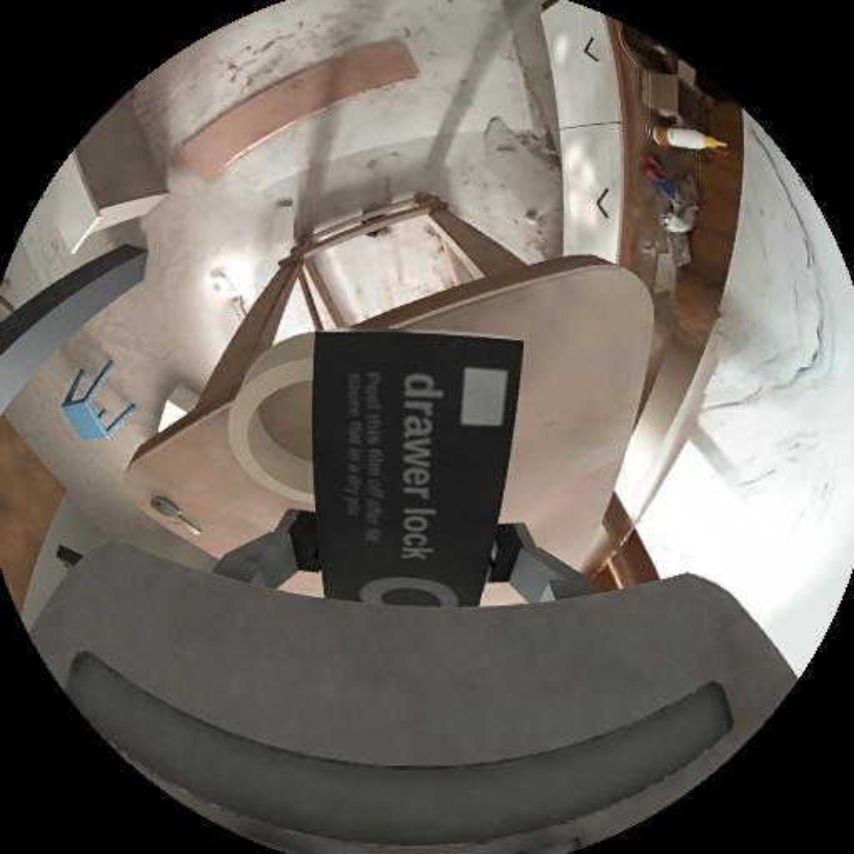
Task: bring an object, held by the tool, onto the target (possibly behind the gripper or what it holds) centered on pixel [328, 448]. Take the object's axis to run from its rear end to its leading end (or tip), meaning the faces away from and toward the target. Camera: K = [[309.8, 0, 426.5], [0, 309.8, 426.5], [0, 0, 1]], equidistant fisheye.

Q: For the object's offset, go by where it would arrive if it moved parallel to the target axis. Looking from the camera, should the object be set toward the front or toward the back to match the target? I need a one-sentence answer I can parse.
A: It should be set toward the front.

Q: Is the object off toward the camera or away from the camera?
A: away from the camera

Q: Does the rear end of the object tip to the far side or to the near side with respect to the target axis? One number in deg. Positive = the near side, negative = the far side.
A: 23

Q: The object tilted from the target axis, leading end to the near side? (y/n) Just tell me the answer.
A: no

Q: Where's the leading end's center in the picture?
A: (400, 524)

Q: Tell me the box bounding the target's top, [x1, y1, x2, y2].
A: [228, 357, 431, 504]

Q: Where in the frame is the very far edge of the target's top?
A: (338, 505)

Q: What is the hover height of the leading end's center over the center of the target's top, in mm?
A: 34.9 mm

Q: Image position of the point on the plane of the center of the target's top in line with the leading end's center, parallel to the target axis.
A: (391, 458)

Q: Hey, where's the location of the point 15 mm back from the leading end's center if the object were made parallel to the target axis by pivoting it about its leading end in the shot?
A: (406, 559)
